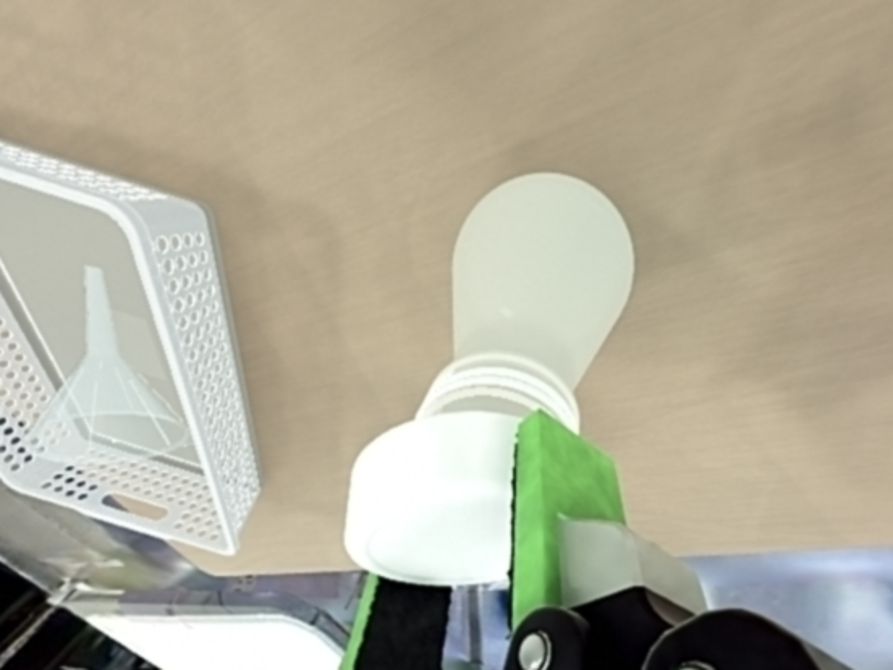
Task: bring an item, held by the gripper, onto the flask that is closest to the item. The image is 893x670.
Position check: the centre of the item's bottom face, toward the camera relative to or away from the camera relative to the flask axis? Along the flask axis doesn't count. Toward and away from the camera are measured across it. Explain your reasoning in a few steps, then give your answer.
Leading end at [464, 479], flask at [490, 456]
Gap along the axis ≈ 13.4 mm
Pushed straight on, it lands at [475, 445]
Its miss has a component of 6.1 px toward the camera
Scale that way ≈ 2.64 px/mm
Offset = 6.1 / 2.64 = 2.3 mm
So: toward
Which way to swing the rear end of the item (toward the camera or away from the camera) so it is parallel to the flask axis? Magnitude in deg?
11° toward
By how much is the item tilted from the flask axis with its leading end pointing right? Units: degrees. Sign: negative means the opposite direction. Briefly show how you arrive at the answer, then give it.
Leading end at [464, 479]
10 mm back along its center line: [467, 515]
If it were straight, that would be at [455, 508]
The difference has a component of 13.3 px right
At about 4.21 px/mm, that's 13.3 / 4.21 = 3.2 mm
Its rear end leans asin(3.2 / 10) = 19° that way, so its leading end points left
So: -19
